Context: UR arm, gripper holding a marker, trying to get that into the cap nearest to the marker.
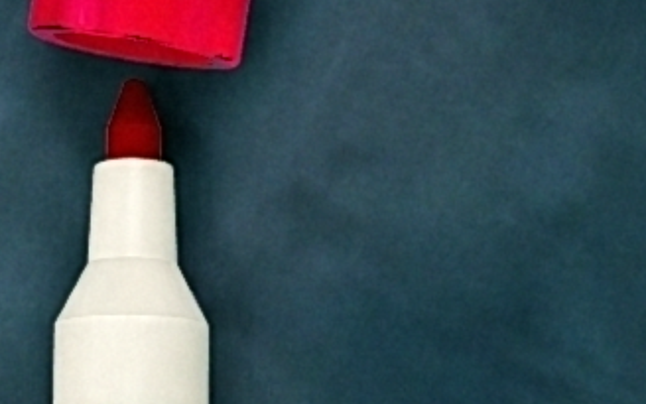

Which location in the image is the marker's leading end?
(134, 81)
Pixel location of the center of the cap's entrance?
(133, 49)
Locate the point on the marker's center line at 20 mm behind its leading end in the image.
(131, 326)
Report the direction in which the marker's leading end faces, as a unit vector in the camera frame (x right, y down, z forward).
[0.01, -1.00, 0.07]
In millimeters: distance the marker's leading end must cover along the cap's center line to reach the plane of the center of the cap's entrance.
2.1 mm
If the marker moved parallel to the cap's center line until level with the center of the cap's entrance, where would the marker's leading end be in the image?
(138, 55)
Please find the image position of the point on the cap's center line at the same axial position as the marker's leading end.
(129, 76)
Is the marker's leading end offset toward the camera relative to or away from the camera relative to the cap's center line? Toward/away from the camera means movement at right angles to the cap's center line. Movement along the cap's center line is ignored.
away
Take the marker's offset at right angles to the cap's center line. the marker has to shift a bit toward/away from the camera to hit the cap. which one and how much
toward, 3.7 mm
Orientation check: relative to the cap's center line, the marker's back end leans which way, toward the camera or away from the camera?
toward
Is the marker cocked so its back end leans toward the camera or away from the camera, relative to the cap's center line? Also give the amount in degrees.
toward, 10°
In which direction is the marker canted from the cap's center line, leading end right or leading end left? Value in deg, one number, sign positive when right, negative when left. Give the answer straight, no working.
-8
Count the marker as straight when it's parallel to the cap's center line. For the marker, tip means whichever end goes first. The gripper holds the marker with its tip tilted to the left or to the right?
The tip is tilted to the left.
